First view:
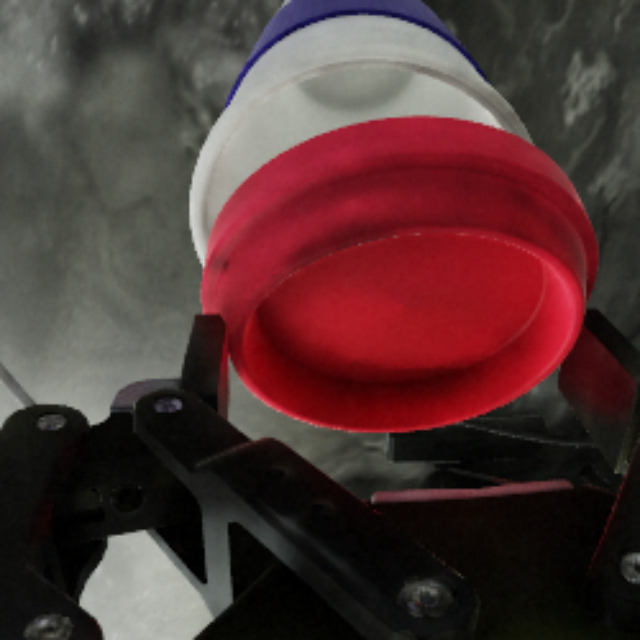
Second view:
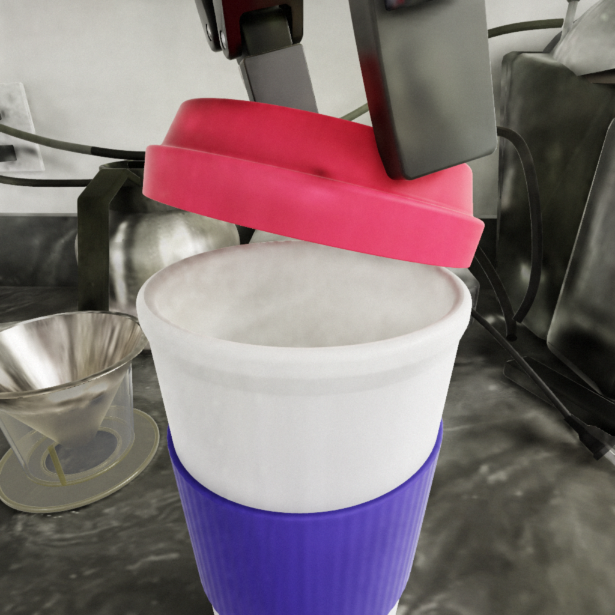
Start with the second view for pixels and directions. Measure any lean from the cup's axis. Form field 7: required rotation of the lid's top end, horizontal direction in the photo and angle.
Left, 12°

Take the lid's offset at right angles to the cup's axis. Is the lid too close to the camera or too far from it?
Too far

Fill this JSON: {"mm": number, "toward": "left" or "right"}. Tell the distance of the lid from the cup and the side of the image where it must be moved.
{"mm": 1.4, "toward": "left"}

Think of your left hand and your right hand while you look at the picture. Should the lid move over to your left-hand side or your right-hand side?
It should move over to the left-hand side.

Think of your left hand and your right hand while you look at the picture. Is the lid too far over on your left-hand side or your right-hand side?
It's too far over on the right-hand side.

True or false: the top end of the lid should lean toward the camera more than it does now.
True

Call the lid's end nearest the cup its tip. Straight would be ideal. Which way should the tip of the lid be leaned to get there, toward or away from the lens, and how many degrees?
Away from the lens, 9°
